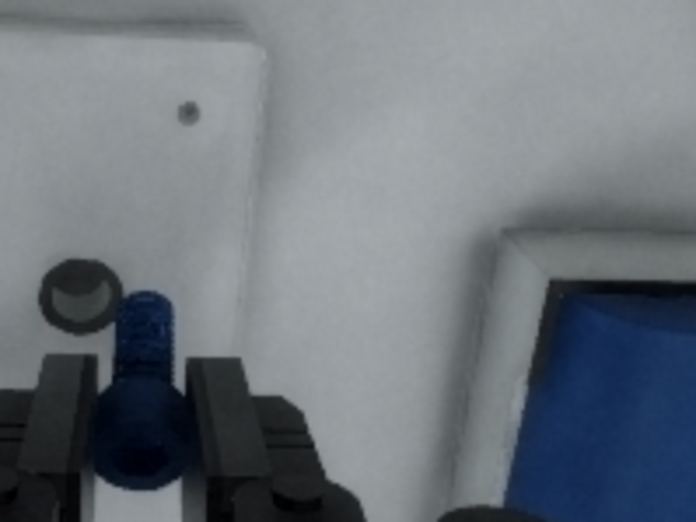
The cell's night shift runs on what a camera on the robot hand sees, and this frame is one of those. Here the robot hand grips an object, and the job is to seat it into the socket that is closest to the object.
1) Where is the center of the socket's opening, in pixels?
(81, 297)
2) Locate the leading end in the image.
(144, 310)
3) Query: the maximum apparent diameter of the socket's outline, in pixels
59
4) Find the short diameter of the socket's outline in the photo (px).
53
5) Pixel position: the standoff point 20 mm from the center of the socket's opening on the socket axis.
(90, 359)
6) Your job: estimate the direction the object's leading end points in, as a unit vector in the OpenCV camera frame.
[0.02, -0.62, 0.78]
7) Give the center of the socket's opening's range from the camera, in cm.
18.9 cm
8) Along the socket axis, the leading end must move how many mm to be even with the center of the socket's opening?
11.3 mm
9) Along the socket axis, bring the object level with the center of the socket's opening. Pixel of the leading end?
(136, 278)
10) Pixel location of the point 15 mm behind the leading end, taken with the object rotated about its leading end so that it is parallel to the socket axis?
(157, 359)
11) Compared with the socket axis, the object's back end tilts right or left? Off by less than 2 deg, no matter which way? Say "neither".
Left
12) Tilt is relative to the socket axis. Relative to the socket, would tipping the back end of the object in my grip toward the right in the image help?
Yes
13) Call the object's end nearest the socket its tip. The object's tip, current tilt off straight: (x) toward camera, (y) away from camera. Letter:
x
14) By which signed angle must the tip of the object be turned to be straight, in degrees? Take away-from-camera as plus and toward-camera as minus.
+12.9°
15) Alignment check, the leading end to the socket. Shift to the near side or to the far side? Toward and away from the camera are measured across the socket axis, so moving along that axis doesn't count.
Far side
